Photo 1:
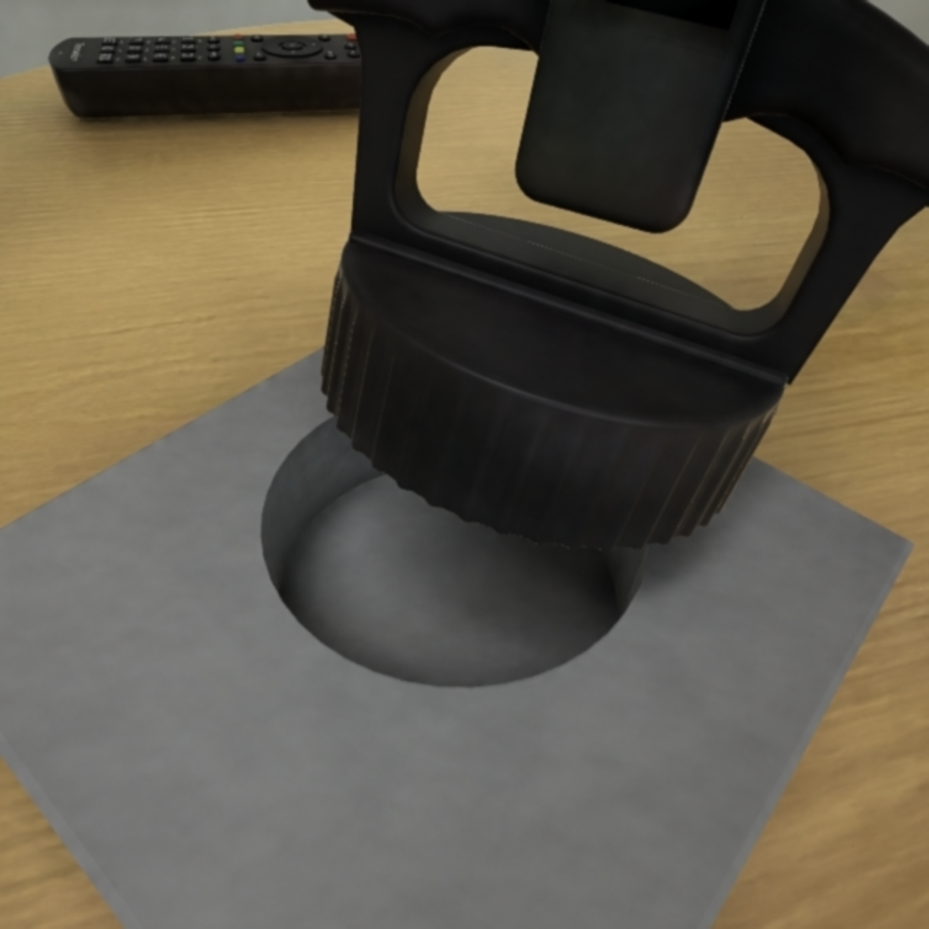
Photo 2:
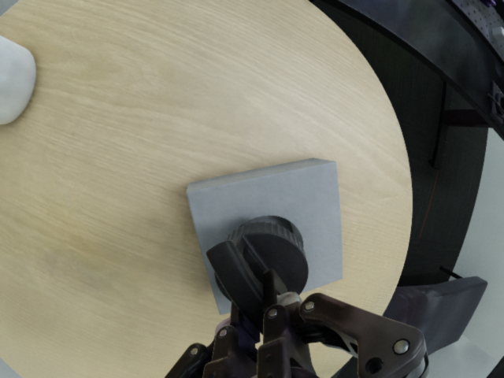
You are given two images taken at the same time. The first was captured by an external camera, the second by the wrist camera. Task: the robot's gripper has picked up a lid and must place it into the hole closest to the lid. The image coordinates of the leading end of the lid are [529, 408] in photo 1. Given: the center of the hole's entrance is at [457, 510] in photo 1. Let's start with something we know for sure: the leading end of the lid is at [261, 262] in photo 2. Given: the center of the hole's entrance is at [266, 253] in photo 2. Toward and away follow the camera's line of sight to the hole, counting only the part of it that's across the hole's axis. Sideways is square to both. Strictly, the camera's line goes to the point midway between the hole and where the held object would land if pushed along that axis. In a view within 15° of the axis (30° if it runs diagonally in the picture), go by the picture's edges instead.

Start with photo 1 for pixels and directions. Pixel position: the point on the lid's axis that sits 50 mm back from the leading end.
[639, 81]
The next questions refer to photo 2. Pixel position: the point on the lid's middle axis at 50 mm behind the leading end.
[261, 300]
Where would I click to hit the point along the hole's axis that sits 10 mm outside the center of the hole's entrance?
[269, 258]
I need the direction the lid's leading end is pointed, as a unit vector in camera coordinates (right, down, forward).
[0.04, -0.21, 0.98]
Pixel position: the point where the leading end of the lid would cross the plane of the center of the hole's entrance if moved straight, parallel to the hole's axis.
[254, 249]
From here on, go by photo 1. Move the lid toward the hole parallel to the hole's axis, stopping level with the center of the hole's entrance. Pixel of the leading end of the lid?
[513, 501]
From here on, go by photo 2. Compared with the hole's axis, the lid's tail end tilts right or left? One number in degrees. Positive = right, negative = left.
-13
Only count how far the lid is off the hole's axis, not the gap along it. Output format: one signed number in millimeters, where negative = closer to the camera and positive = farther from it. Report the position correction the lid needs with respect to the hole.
9
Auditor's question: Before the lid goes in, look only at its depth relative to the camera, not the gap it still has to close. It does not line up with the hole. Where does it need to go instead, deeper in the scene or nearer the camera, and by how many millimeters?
Deeper in the scene, 9 mm
